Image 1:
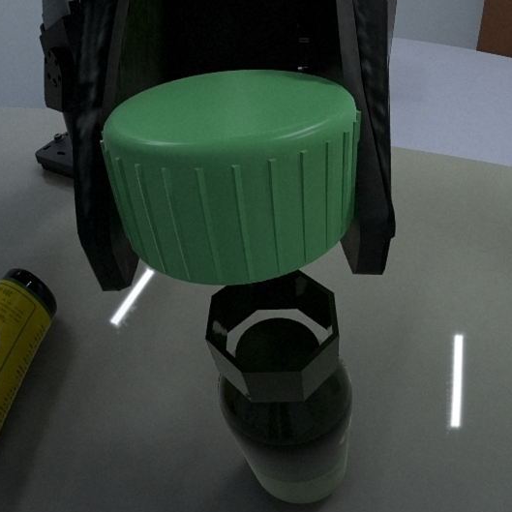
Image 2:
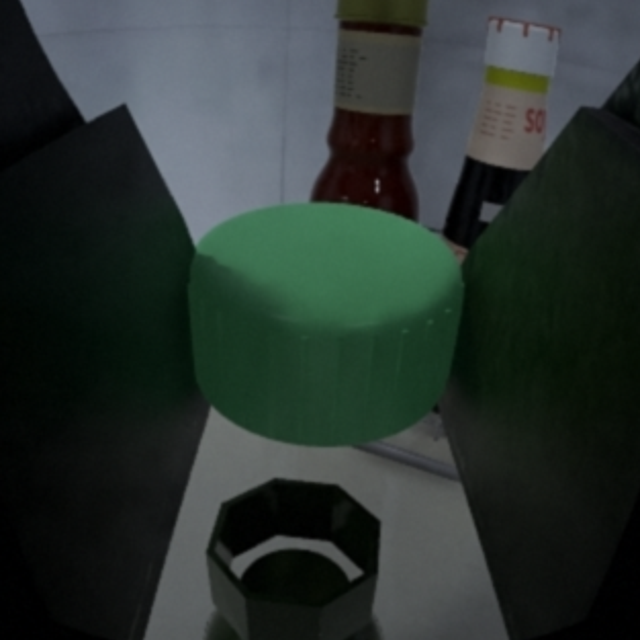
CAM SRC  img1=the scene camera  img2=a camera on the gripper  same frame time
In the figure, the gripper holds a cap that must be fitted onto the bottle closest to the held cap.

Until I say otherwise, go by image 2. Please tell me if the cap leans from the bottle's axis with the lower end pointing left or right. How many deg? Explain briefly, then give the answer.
Lower end at (320, 361)
10 mm back along its center line: (323, 301)
If it were straight, that would be at (324, 299)
The difference has a component of 0.2 px left
At about 7.35 px/mm, that's 0.2 / 7.35 = 0.0 mm
Its top leans asin(0.0 / 10) = 0° that way
Final answer: 0°

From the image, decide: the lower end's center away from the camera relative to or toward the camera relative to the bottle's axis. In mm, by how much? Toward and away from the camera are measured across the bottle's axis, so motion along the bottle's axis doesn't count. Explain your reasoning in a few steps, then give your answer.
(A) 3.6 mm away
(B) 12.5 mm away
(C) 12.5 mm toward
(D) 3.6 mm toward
Image 2: lower end at (320, 361), bottle at (296, 536)
Image 1: lower end at (238, 206), bottle at (271, 315)
Let g be the gap along the axis, d the offset away from image 2's camera, and s the offset to the right in image 2
s ≈ 2.8 mm
In image 2 it looks 25.0 mm out along the axis: 0.67 g + 0.74 d - 0.01 s = 25.0
In image 1 it looks 17.6 mm out along the axis: 0.61 g - 0.79 d + 0.03 s = 17.6
Solving: g = 33.4 mm, d = 3.6 mm
Final answer: A

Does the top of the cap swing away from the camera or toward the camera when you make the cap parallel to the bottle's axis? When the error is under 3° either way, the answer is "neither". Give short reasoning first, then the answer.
Lower end at (320, 361)
10 mm back along its center line: (323, 301)
If it were straight, that would be at (324, 299)
The difference has a component of 2.4 px toward the camera
At about 3.22 px/mm, that's 2.4 / 3.22 = 0.7 mm
Its top leans asin(0.7 / 10) = 4° that way, so its lower end points away from the camera
Final answer: Away
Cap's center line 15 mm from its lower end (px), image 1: (229, 116)
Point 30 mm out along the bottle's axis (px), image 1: (257, 208)
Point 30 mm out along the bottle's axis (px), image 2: (300, 393)
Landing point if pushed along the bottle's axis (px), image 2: (312, 522)
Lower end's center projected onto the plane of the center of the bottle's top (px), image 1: (260, 329)

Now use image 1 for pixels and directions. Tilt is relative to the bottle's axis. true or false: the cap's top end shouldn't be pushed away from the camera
true

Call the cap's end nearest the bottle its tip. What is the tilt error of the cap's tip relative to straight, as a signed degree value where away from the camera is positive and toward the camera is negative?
-4°
